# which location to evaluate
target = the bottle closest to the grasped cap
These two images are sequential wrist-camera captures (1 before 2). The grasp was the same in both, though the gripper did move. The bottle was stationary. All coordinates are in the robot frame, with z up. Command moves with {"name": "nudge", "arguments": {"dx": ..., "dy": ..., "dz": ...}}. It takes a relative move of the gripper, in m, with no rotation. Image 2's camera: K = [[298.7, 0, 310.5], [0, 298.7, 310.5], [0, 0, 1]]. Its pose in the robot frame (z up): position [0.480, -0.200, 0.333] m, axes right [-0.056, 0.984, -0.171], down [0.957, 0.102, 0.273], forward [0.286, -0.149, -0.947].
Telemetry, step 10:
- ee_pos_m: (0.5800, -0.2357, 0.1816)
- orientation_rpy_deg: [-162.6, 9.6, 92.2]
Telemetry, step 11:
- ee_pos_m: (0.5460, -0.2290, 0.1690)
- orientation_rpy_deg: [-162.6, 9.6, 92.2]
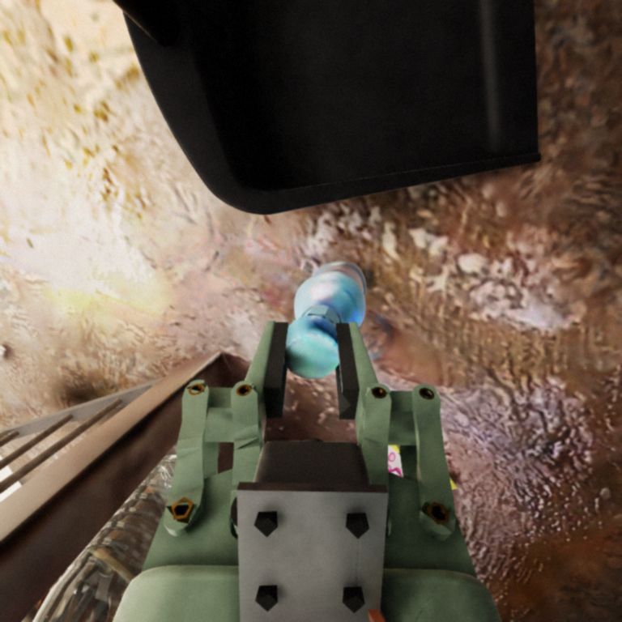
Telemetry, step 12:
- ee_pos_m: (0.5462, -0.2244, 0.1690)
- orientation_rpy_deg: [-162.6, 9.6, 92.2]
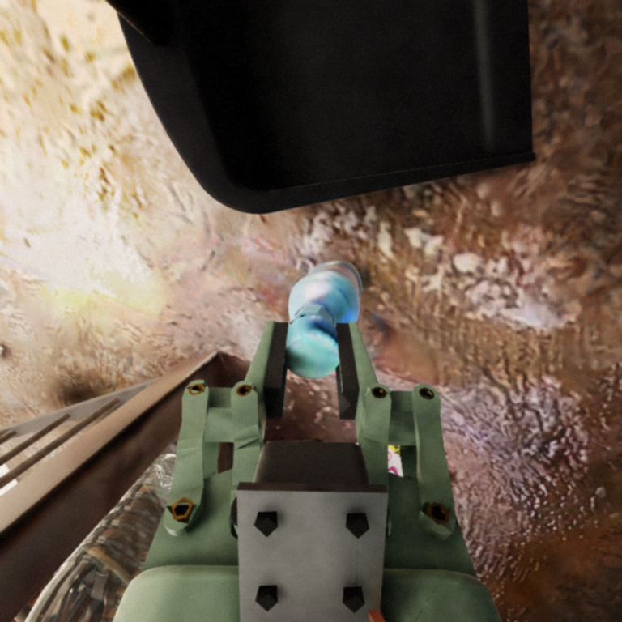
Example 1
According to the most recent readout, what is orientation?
[-162.6, 9.6, 92.2]
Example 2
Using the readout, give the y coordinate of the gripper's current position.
-0.2244 m
